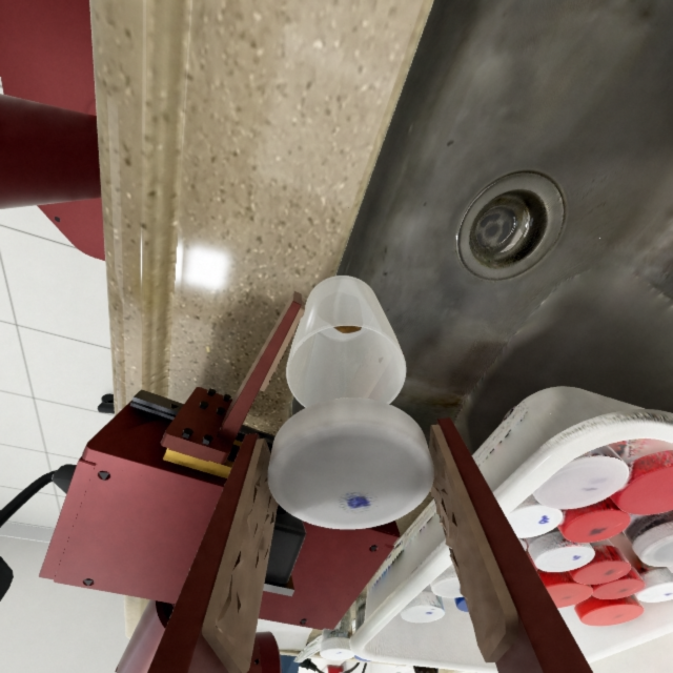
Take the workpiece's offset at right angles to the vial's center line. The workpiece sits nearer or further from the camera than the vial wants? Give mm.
Further, 11.5 mm.
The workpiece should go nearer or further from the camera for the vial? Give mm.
Nearer, 11.5 mm.
